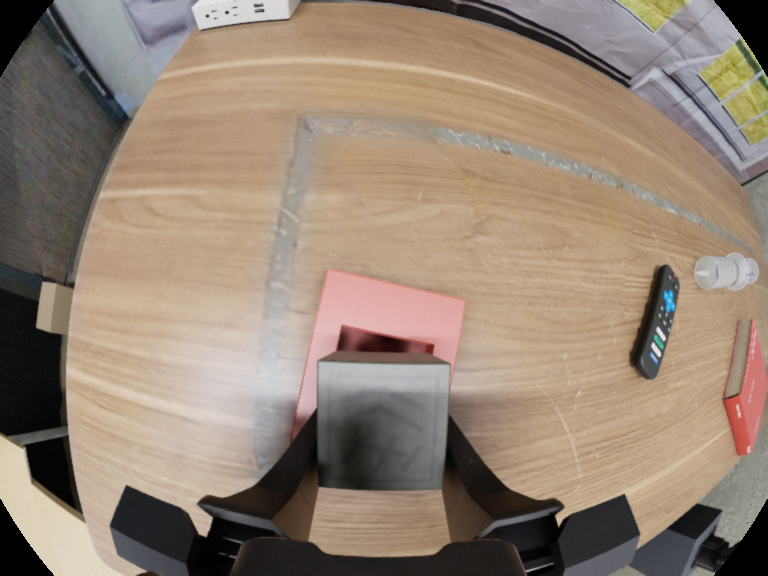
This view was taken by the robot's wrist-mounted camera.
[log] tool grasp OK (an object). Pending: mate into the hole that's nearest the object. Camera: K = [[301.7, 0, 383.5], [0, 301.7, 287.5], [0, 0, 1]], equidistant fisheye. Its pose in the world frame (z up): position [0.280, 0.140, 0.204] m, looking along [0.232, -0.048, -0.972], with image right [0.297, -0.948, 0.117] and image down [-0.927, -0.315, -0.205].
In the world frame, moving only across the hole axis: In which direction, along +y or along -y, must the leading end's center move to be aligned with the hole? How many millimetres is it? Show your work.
Move right ≈ -0.7 mm, along [0.30, -0.95, 0.00]
Move toward the bottom of the picture ≈ -8.3 mm, along [-0.95, -0.30, 0.00]
y: -0.7 × -0.95 + -8.3 × -0.3 = 3.2 mm
Answer: 3.2 mm +y
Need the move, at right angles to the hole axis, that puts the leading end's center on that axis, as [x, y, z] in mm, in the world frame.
[7.7, 3.1, 0.0]
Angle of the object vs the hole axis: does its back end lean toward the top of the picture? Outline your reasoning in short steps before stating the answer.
Leading end at (381, 401)
50 mm back along its center line: (382, 430)
If it were straight, that would be at (394, 421)
The difference has a component of 8.5 px toward the bottom of the picture
At about 2.37 px/mm, that's 8.5 / 2.37 = 3.6 mm
Its back end leans asin(3.6 / 50) = 4° that way, so its leading end points toward the top of the picture
Answer: no
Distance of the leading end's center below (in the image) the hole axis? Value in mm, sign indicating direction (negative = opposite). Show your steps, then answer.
Leading end at (381, 401), hole at (378, 385)
Gap along the axis ≈ 8.4 mm
Pushed straight in, it lands at (379, 398)
Its miss has a component of 13.8 px toward the bottom of the picture
Scale that way ≈ 1.67 px/mm
Offset = 13.8 / 1.67 = 8.3 mm
Answer: 8.3
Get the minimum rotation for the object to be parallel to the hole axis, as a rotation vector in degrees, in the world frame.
[4, 6, 0]
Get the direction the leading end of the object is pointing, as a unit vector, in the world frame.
[0.10, -0.07, -0.99]
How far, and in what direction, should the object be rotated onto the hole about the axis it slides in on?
10 degrees clockwise
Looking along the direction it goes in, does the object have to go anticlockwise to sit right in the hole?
No
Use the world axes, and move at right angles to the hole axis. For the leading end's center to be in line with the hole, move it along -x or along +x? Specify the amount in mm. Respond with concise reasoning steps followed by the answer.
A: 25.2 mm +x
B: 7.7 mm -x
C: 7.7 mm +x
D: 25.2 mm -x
Move right ≈ -0.7 mm, along [0.30, -0.95, 0.00]
Move toward the bottom of the picture ≈ -8.3 mm, along [-0.95, -0.30, 0.00]
x: -0.7 × 0.3 + -8.3 × -0.95 = 7.7 mm
Answer: C
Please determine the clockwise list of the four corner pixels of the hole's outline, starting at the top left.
(341, 324), (434, 344), (414, 440), (320, 424)
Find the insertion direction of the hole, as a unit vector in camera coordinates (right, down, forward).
[-0.12, 0.21, 0.97]
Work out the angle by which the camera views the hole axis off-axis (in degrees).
9
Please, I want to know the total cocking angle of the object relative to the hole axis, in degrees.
7
